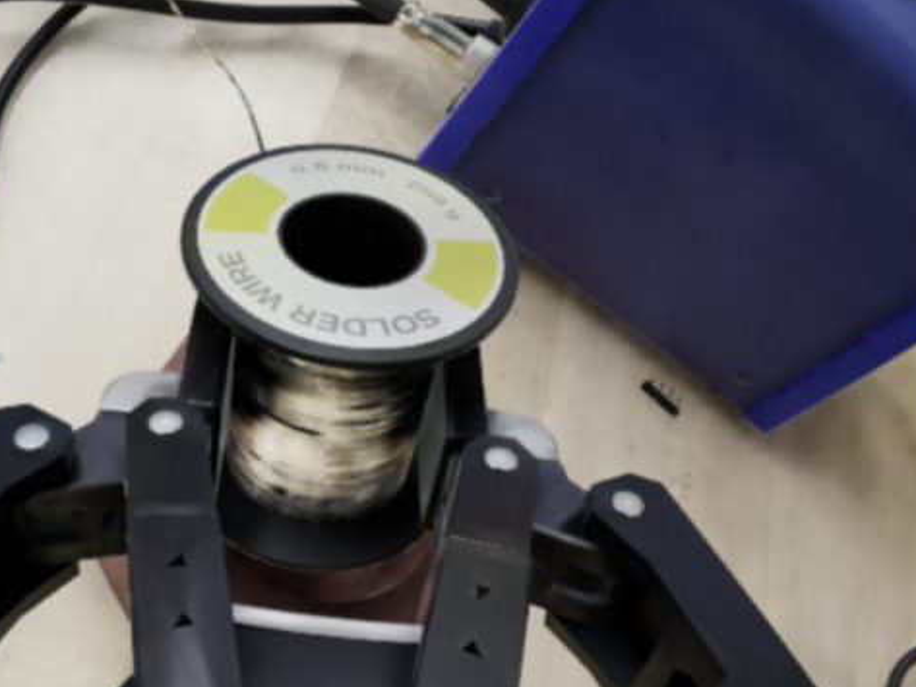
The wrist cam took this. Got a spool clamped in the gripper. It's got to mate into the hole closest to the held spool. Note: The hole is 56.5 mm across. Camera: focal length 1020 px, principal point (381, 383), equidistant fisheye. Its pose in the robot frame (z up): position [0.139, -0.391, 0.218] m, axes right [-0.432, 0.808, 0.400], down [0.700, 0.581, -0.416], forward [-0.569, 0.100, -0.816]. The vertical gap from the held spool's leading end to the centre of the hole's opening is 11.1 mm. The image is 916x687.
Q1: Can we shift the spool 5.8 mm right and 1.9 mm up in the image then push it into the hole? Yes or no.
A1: No. Swing the spool's tail end 13.7° right and 16.5° down in the image, pivoting on its leading end. Then make that move, and guide it straight in.
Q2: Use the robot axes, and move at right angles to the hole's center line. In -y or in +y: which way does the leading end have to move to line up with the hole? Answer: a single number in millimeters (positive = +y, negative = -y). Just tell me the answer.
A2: +4.2
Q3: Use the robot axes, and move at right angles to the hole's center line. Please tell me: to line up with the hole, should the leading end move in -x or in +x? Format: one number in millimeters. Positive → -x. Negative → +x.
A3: +4.4
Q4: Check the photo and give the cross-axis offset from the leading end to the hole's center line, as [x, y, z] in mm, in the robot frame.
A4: [-4.4, 4.2, 0.0]
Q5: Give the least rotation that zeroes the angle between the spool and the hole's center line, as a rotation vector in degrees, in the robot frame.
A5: [-20, 8, 0]
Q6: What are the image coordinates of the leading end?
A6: (315, 455)
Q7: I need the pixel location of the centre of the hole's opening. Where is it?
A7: (324, 470)
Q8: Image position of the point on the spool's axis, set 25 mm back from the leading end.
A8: (330, 366)
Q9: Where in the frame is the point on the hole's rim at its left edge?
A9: (191, 448)
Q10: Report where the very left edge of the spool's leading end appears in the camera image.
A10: (175, 453)
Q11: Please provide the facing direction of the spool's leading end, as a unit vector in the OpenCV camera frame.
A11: [-0.15, 0.68, 0.71]
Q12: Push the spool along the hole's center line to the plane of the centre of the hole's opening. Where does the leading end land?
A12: (297, 474)
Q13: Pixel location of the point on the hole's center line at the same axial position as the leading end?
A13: (343, 451)
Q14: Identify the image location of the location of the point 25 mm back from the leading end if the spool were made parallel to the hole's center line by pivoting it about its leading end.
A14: (365, 404)
